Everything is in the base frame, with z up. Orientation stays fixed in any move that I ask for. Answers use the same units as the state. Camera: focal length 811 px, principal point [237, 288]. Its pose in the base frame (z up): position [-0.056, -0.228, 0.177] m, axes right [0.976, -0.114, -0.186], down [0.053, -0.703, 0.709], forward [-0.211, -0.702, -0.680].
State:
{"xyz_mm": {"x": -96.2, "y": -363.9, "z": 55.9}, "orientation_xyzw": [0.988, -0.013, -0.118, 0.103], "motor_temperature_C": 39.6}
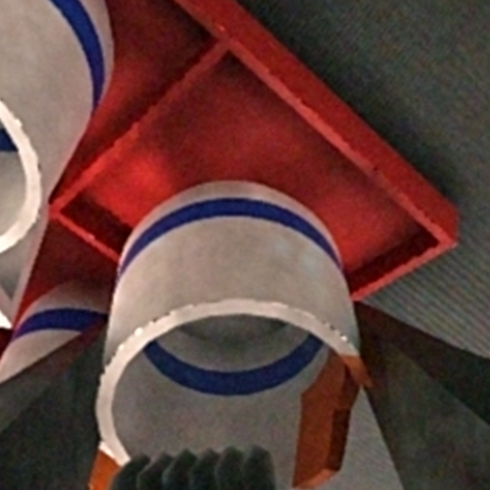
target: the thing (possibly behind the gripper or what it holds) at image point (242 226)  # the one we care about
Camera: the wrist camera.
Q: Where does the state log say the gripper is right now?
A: {"x": -96.2, "y": -363.9, "z": 55.9}
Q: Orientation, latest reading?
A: [0.988, -0.013, -0.118, 0.103]
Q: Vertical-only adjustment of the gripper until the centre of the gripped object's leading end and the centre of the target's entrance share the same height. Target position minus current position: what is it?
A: {"x": 0.0, "y": 0.0, "z": -14.4}
